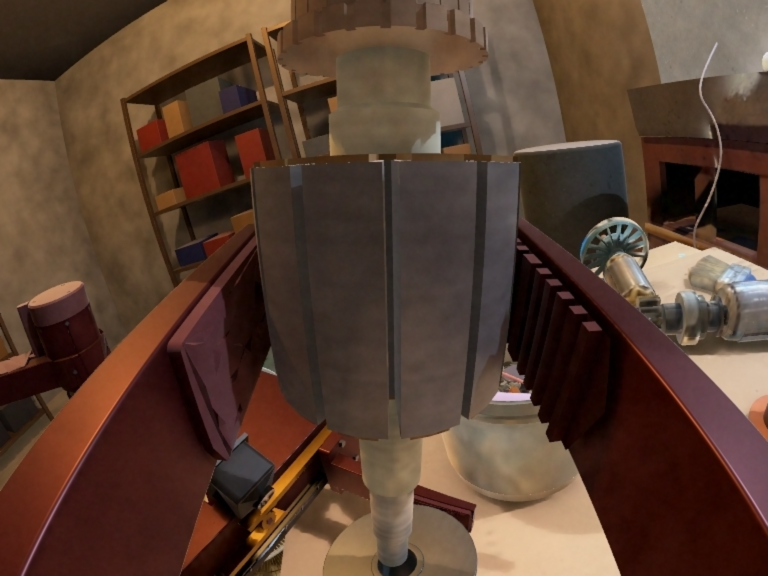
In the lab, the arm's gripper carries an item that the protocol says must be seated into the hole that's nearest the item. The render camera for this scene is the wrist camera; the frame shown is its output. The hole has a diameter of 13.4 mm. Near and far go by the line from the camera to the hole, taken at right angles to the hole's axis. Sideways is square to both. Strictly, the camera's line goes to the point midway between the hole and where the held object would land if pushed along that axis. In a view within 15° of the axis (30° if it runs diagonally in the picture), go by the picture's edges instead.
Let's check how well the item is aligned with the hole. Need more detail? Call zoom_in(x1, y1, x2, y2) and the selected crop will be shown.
zoom_in(330, 466, 440, 576)
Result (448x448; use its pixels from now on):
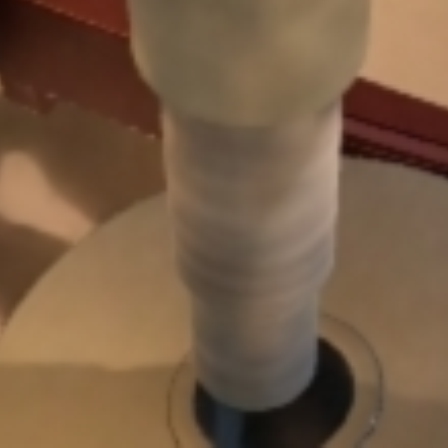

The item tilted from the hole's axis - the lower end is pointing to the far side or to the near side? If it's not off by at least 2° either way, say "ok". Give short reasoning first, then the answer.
Lower end at (255, 366)
30 mm back along its center line: (252, 170)
If it were straight, that would be at (162, 175)
The difference has a component of 24.8 px to the near side
At about 10.77 px/mm, that's 24.8 / 10.77 = 2.3 mm
Its tail end leans asin(2.3 / 30) = 4° that way, so its lower end points to the far side
Answer: Far side

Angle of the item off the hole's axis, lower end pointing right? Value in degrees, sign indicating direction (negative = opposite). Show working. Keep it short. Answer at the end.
Lower end at (255, 366)
30 mm back along its center line: (252, 170)
If it were straight, that would be at (162, 175)
The difference has a component of 82.9 px right
At about 14.23 px/mm, that's 82.9 / 14.23 = 5.8 mm
Its tail end leans asin(5.8 / 30) = 11° that way, so its lower end points left
Answer: -11

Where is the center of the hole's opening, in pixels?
(273, 394)

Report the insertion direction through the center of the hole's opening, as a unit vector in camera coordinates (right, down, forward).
[0.23, 0.91, 0.34]

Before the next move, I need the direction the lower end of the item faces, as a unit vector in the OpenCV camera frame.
[0.02, 0.94, 0.35]

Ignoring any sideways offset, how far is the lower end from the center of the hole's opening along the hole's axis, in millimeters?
5.7 mm

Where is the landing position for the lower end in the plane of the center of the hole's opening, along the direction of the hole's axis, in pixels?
(269, 394)
